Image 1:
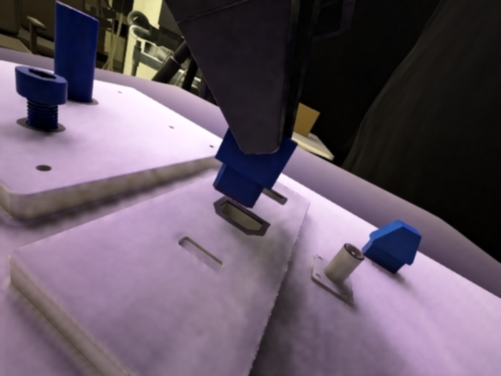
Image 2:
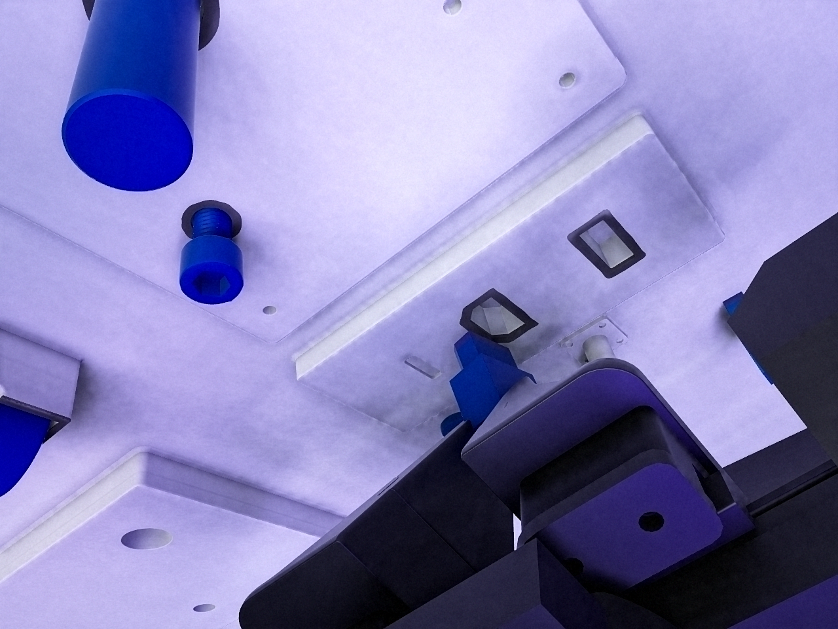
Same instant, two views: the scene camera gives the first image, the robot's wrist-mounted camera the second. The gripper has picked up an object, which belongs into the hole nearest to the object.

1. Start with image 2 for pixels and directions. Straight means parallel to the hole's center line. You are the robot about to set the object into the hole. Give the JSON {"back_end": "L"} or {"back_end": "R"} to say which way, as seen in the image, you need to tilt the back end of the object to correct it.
{"back_end": "L"}
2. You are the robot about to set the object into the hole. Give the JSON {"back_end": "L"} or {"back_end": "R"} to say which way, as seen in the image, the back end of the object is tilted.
{"back_end": "R"}
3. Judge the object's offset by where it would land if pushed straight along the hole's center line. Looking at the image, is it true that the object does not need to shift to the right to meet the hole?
No
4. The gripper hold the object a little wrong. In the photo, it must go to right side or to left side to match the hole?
Right side
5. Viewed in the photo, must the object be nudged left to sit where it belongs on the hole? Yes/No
No
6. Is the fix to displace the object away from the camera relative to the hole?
Yes
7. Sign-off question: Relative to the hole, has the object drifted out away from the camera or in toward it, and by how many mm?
In toward the camera, 2.1 mm
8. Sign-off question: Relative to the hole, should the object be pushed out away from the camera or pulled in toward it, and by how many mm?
Out away from the camera, 2.1 mm
